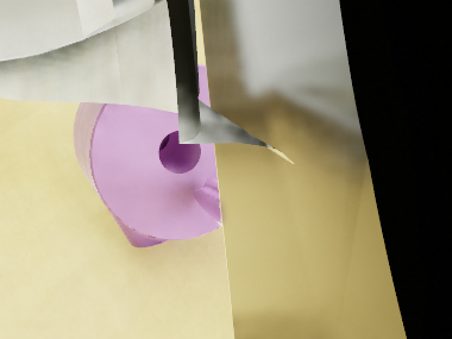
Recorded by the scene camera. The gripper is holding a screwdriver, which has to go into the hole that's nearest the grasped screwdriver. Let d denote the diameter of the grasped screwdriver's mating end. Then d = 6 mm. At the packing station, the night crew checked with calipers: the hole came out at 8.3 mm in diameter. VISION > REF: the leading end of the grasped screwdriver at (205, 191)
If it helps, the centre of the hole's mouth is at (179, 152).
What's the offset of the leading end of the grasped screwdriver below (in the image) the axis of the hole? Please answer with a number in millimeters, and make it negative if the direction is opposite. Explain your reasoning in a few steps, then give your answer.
Leading end at (205, 191), hole at (179, 152)
Gap along the axis ≈ 2.2 mm
Pushed straight in, it lands at (202, 189)
Its miss has a component of 38.2 px down in the image
Scale that way ≈ 5.19 px/mm
Offset = 38.2 / 5.19 = 7.4 mm
So: 7.4
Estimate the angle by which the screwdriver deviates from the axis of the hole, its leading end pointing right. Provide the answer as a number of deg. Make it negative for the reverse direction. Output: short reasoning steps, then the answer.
Leading end at (205, 191)
10 mm back along its center line: (215, 198)
If it were straight, that would be at (221, 202)
The difference has a component of 5.8 px left
At about 5.44 px/mm, that's 5.8 / 5.44 = 1.1 mm
Its back end leans asin(1.1 / 10) = 6° that way, so its leading end points right
So: 6
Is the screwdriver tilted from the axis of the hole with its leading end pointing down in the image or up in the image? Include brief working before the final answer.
Leading end at (205, 191)
10 mm back along its center line: (215, 198)
If it were straight, that would be at (221, 202)
The difference has a component of 4.6 px up in the image
At about 5.6 px/mm, that's 4.6 / 5.6 = 0.8 mm
Its back end leans asin(0.8 / 10) = 5° that way, so its leading end points down in the image
So: down
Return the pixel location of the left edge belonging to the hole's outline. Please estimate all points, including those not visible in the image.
(158, 152)
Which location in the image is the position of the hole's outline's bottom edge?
(179, 173)
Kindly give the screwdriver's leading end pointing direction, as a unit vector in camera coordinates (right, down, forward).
[-0.12, 0.02, 0.99]
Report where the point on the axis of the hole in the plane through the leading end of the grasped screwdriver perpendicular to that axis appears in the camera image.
(182, 153)
